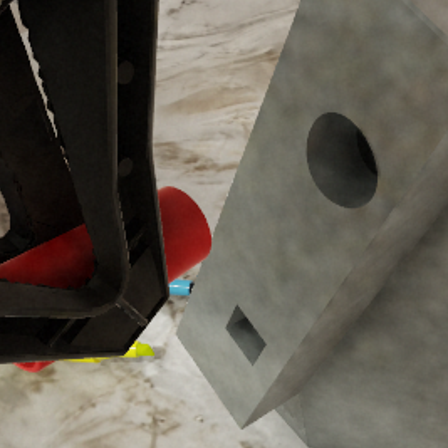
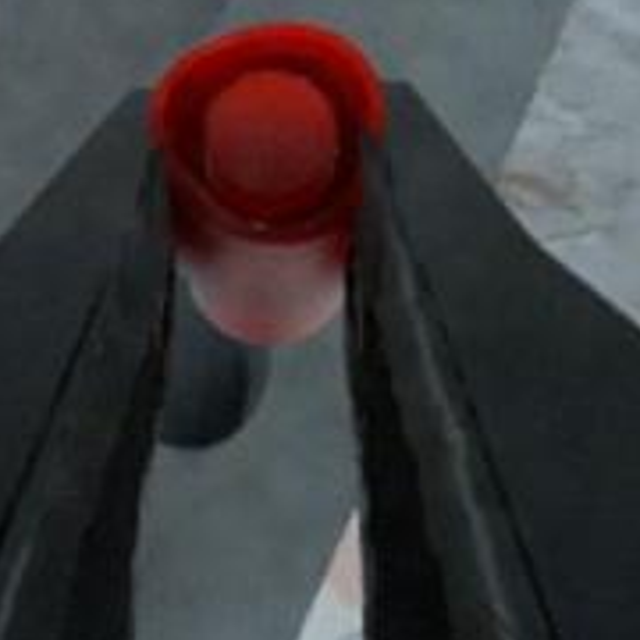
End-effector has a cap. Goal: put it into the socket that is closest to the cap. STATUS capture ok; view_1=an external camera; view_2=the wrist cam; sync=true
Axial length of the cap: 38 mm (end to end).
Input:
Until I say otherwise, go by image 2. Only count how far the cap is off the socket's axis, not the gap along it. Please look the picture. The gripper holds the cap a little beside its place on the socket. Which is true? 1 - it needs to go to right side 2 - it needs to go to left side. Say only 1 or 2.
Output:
2

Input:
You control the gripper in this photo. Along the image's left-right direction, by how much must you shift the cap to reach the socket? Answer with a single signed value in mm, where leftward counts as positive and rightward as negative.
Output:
+3.2 mm

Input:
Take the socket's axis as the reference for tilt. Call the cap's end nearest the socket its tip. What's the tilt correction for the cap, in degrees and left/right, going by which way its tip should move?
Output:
10° left

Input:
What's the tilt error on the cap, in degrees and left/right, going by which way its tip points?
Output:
10° right

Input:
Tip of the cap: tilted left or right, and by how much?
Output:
Right by 10°

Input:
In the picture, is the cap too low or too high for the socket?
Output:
It's too high in the picture.

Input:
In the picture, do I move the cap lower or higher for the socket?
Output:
Move it lower in the picture.

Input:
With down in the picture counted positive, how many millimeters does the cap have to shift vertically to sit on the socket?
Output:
1.5 mm
